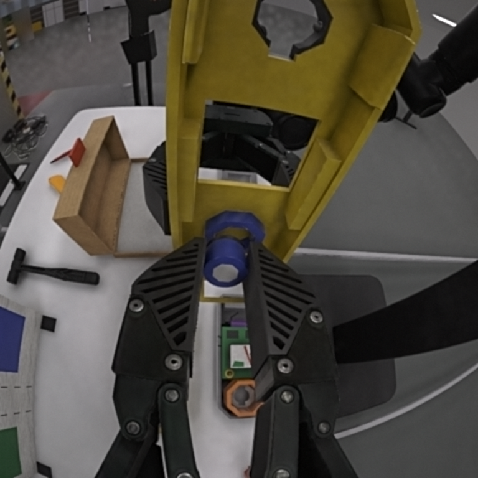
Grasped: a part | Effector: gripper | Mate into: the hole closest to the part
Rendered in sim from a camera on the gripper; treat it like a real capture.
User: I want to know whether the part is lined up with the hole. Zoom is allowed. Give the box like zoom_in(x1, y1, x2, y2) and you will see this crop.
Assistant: zoom_in(160, 180, 290, 310)
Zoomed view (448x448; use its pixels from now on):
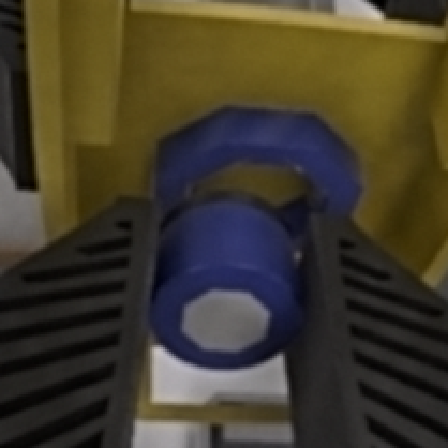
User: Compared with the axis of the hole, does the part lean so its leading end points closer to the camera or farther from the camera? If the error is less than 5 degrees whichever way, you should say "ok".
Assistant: Farther
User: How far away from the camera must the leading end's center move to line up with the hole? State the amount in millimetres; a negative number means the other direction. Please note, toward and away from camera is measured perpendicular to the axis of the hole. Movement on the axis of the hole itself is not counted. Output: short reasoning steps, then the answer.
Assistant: Leading end at (224,235), hole at (254,208)
Gap along the axis ≈ 10.3 mm
Pushed straight in, it lands at (222,183)
Its miss has a component of 26.1 px closer to the camera
Scale that way ≈ 3.31 px/mm
Offset = 26.1 / 3.31 = 7.9 mm
=> 7.9
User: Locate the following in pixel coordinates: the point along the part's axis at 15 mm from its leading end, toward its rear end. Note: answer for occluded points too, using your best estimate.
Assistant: (225,300)
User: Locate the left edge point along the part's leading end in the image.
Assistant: (159,238)
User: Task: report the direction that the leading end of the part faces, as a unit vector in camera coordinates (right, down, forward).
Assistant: [-0.05, -0.60, 0.80]
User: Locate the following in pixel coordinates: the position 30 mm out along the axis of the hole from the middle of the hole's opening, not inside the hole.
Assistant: (262,366)
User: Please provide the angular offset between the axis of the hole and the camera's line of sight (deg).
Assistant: 56 degrees
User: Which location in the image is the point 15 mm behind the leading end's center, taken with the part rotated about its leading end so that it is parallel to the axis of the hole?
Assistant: (226,319)
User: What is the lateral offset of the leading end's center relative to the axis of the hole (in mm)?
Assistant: 9.5 mm
